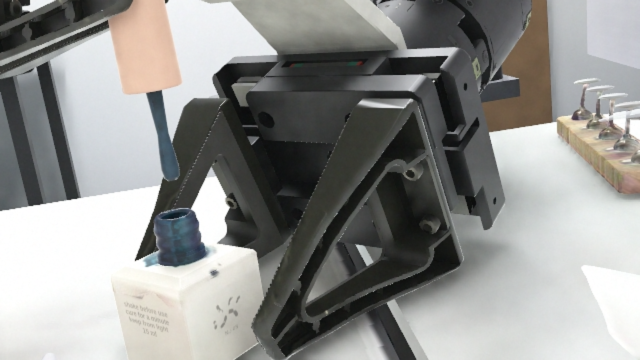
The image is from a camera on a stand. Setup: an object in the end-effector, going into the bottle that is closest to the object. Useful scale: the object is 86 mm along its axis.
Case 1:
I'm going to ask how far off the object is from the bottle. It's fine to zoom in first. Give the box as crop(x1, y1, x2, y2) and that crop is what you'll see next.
crop(80, 40, 270, 230)
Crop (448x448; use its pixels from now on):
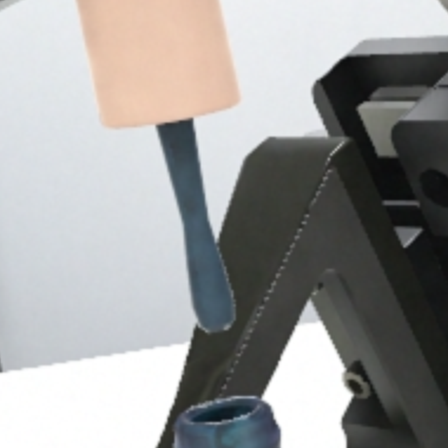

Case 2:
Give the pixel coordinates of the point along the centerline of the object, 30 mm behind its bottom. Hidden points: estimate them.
(162, 68)

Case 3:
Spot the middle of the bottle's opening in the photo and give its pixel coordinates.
(221, 411)

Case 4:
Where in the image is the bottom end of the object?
(218, 330)

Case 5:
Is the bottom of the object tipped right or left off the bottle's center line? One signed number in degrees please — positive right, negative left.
1.2

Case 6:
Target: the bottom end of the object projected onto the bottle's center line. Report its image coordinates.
(206, 330)

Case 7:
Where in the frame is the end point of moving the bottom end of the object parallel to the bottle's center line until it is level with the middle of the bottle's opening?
(234, 411)

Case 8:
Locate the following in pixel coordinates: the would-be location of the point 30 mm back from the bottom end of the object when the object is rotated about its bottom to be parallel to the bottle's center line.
(168, 68)

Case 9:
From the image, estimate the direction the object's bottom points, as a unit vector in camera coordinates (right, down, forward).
[0.15, 0.96, 0.25]
